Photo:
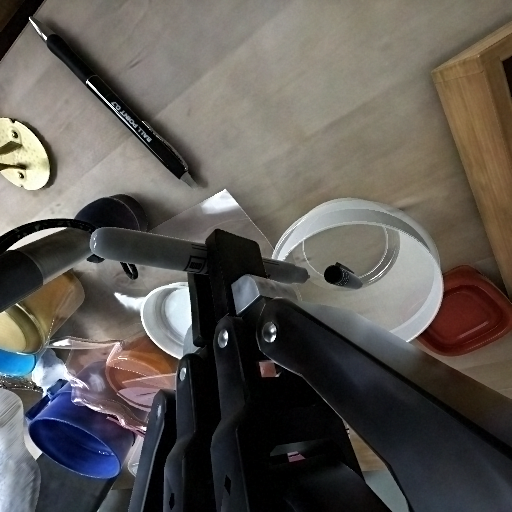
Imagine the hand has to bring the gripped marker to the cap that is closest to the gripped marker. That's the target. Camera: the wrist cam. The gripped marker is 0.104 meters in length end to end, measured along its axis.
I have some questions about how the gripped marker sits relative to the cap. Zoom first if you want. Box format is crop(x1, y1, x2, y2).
crop(250, 220, 350, 320)
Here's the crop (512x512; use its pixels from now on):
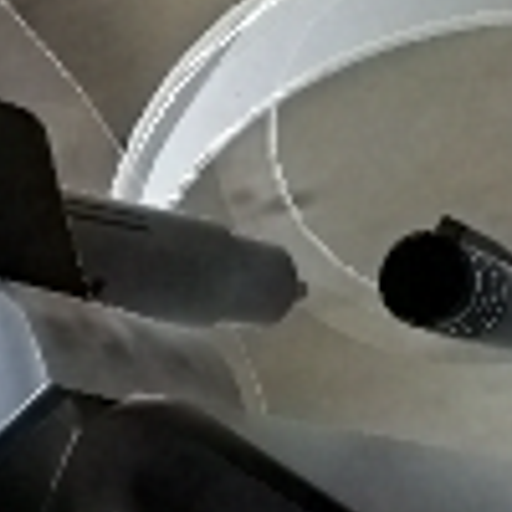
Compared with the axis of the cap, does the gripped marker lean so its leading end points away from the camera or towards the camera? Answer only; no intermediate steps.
towards
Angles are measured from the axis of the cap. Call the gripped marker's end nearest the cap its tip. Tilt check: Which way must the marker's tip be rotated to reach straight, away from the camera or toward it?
The tip must be rotated 9° away from the camera.
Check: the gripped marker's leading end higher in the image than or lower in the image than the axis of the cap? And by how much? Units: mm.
6.0 mm lower
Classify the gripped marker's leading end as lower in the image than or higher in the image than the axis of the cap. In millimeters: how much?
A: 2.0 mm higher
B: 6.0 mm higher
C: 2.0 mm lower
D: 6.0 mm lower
D
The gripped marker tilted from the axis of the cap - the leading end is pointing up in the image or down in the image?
up
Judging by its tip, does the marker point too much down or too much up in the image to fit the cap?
up
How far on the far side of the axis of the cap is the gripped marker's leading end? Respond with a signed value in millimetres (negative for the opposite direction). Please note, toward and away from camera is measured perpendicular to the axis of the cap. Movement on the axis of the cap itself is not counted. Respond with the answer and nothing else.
-3.0
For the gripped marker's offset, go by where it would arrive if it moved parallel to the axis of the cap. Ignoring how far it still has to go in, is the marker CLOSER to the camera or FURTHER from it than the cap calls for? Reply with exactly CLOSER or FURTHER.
CLOSER
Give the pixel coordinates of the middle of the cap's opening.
[423, 278]
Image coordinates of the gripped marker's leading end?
[304, 291]
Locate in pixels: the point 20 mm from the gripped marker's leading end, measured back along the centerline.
[177, 269]
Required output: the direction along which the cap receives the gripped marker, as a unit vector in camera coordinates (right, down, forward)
[0.61, 0.20, 0.77]
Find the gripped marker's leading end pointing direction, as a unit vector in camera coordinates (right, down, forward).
[0.74, 0.15, 0.65]
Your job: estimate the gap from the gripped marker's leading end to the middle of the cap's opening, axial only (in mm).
34.2
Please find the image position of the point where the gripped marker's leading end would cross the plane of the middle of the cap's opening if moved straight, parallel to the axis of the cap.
[429, 330]
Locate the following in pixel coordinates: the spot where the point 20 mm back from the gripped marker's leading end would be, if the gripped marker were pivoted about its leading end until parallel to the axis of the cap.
[208, 260]
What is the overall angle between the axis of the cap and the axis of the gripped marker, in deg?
10
